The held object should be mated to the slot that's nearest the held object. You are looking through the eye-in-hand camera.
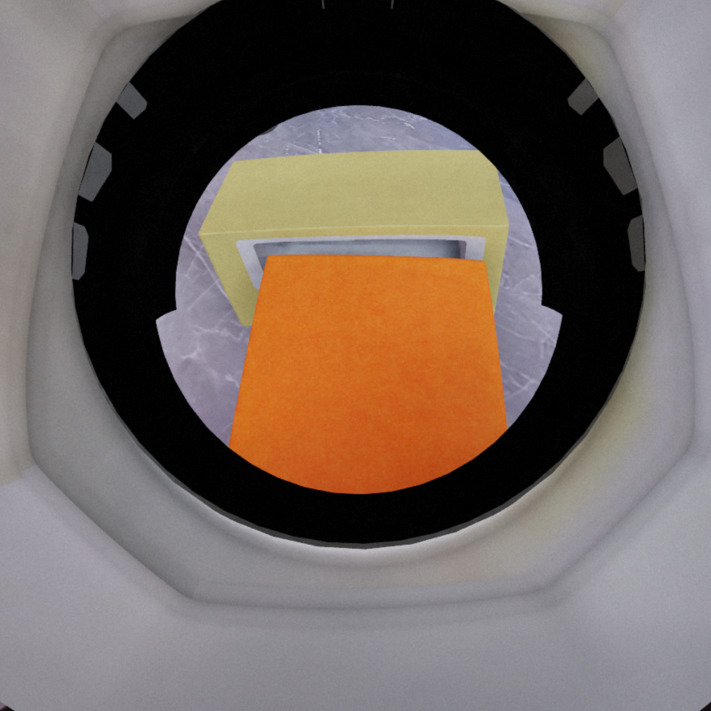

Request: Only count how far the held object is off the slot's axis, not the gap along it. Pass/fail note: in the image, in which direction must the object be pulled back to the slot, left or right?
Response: Left
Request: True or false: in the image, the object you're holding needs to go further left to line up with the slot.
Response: True
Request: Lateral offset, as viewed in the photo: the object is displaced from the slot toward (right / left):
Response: Right
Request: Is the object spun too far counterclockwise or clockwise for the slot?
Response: Clockwise
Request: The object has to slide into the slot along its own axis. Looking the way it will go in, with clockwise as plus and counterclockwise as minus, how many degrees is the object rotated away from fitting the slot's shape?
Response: +5°
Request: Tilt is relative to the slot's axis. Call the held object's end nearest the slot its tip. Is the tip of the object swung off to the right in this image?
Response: No.
